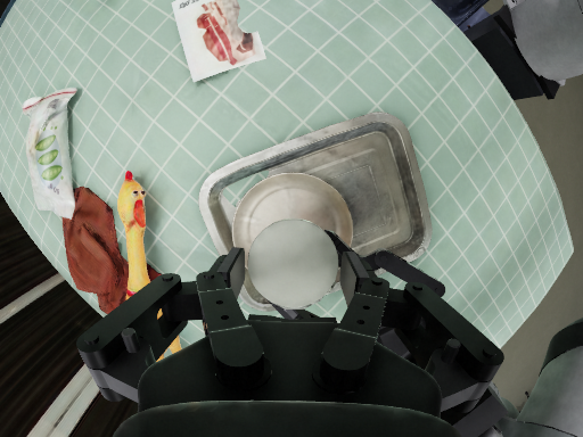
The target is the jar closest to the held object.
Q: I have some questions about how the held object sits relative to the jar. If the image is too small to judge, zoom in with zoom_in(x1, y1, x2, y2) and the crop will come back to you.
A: zoom_in(230, 160, 420, 350)
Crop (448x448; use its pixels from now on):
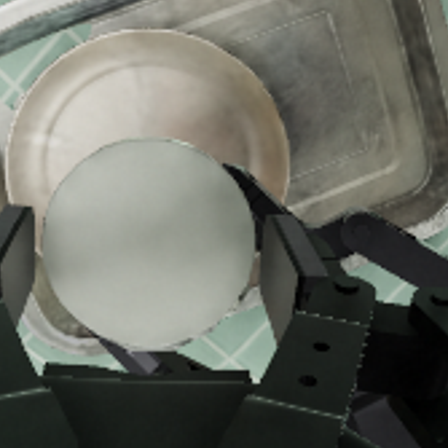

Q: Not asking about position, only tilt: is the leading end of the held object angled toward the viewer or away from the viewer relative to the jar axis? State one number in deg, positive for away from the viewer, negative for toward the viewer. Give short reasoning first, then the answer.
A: If it were straight, the held object would be seen about 23° from end-on
It's seen about 13° from end-on
Its rear end leans 23 - 13 = 10° toward the viewer, so its leading end points away from the viewer
=> 10

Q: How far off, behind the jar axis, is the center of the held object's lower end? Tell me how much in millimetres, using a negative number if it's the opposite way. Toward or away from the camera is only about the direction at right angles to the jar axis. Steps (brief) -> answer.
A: Leading end at (155, 241), jar at (152, 280)
Gap along the axis ≈ 7.4 mm
Pushed straight on, it lands at (154, 230)
Its miss has a component of 50.1 px toward the viewer
Scale that way ≈ 3.25 px/mm
Offset = 50.1 / 3.25 = 15.4 mm
=> -15.4
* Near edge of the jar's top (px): (148, 204)
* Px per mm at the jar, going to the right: 3.5
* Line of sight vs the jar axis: 27 deg
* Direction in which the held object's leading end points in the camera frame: [0.01, -0.05, 1.00]
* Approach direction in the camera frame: [0.00, -0.23, 0.97]
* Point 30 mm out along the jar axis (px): (154, 336)
